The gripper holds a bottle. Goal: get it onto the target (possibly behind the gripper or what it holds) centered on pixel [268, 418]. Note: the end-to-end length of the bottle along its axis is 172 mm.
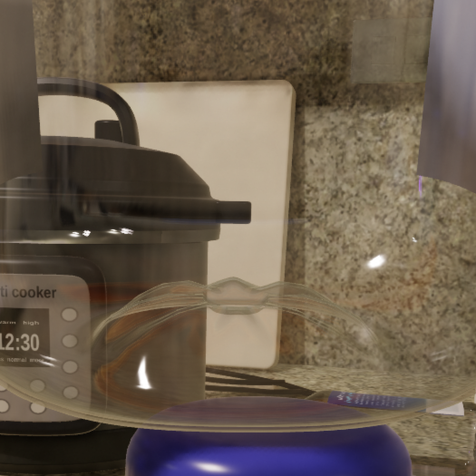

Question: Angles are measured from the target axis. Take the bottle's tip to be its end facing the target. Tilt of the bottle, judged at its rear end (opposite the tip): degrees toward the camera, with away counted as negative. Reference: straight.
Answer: 10°
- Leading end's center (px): (235, 352)
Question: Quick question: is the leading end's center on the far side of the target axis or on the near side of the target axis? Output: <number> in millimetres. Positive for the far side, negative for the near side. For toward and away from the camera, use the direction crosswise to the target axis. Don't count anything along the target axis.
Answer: +13
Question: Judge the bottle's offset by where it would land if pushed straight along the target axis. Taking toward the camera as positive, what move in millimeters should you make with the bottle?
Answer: 13 mm
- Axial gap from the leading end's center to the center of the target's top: 5 mm
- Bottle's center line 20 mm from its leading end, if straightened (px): (239, 182)
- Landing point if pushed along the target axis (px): (234, 391)
